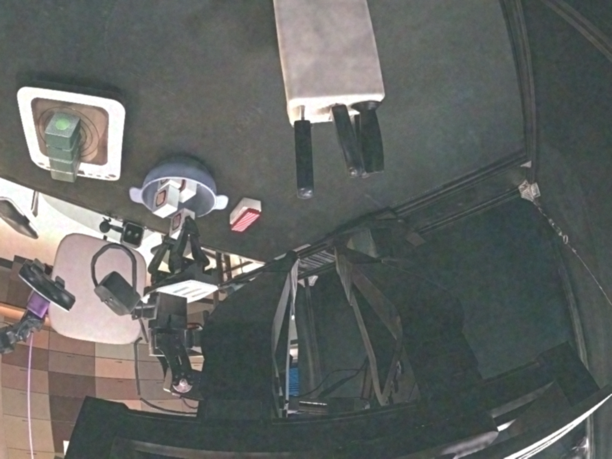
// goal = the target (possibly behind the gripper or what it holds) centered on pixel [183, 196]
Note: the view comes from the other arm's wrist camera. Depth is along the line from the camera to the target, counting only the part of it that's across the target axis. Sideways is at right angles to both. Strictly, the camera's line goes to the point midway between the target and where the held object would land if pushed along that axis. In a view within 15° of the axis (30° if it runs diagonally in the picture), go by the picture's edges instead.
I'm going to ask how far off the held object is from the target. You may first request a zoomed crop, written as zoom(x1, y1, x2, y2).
zoom(120, 160, 220, 260)
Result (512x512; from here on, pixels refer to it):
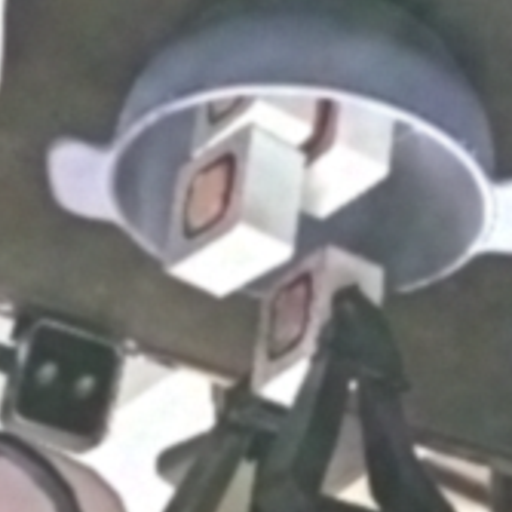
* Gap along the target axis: 25 mm
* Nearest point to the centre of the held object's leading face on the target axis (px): (318, 257)
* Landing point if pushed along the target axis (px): (330, 203)
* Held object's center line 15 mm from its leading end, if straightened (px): (319, 318)
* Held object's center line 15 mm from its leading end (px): (318, 317)

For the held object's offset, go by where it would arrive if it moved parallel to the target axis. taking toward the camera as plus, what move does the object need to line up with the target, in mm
+10 mm

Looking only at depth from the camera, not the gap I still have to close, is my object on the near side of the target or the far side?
It's on the far side.
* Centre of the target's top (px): (326, 185)
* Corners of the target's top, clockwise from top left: (266, 197), (332, 147), (388, 174), (321, 221)

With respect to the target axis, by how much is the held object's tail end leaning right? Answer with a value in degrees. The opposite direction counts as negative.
0

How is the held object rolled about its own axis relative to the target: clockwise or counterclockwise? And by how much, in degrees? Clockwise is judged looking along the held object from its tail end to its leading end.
1 deg counterclockwise

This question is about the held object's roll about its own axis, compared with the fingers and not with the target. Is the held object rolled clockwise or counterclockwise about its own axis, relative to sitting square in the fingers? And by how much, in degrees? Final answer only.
1 deg counterclockwise
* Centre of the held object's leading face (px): (323, 274)
